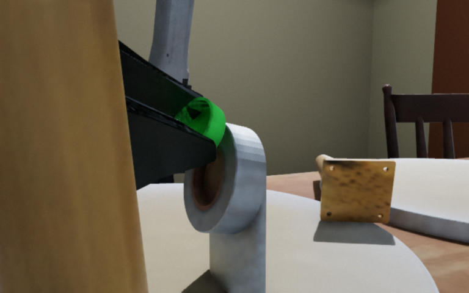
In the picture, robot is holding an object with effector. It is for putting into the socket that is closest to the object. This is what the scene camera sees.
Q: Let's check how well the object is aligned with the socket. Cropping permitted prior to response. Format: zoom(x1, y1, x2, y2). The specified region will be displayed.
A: zoom(80, 50, 300, 270)
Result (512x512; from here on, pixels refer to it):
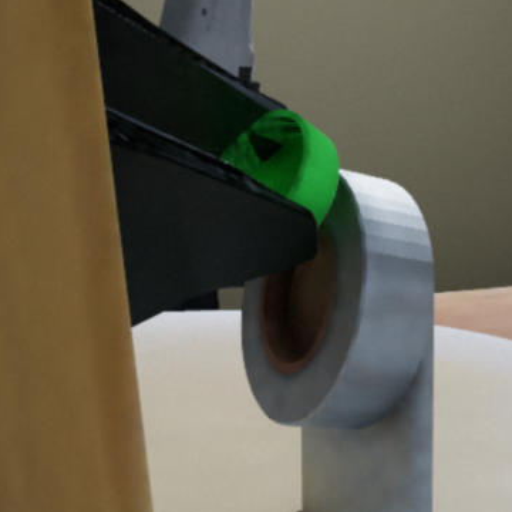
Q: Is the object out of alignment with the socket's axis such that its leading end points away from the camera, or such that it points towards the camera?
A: away
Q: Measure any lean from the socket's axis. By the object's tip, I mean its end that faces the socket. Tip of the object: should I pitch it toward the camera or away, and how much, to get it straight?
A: Toward, 14°
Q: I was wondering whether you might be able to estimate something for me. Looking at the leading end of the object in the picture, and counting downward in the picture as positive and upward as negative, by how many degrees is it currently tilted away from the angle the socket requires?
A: +15°
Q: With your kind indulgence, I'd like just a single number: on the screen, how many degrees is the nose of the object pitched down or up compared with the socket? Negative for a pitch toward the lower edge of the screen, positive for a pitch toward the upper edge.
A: -15°
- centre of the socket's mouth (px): (294, 292)
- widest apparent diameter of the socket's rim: 141 px
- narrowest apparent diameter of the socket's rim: 63 px
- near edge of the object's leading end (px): (335, 205)
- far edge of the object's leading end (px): (251, 187)
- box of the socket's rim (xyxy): [263, 223, 329, 363]
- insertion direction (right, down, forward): [0.85, 0.17, 0.51]
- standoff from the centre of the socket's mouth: 5.4 mm
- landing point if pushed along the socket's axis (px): (311, 200)
